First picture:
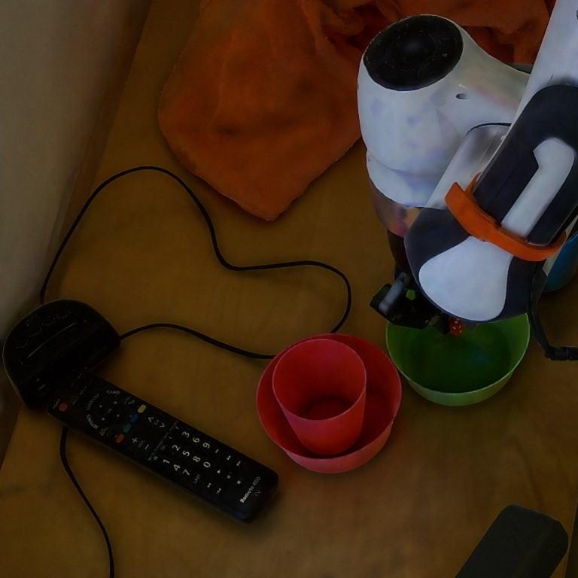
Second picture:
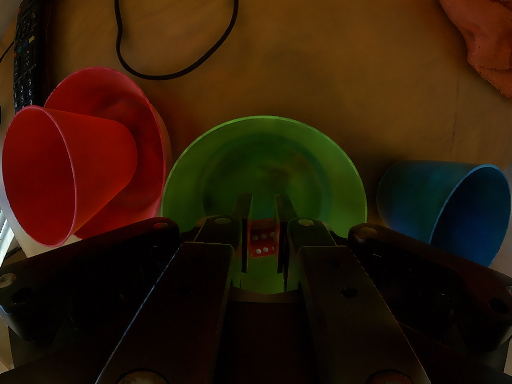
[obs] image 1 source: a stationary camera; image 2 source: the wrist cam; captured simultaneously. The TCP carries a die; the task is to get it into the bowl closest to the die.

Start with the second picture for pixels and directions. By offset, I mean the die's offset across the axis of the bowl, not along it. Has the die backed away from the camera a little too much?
No
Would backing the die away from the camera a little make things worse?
No
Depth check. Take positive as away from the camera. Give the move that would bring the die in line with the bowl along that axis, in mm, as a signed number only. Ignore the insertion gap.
+1
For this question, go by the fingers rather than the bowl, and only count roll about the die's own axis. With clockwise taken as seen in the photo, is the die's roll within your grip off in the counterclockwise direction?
Yes
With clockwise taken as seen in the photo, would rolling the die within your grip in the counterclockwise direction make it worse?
Yes
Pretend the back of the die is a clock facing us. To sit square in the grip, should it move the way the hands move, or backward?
It should move the way the hands move, 13°.
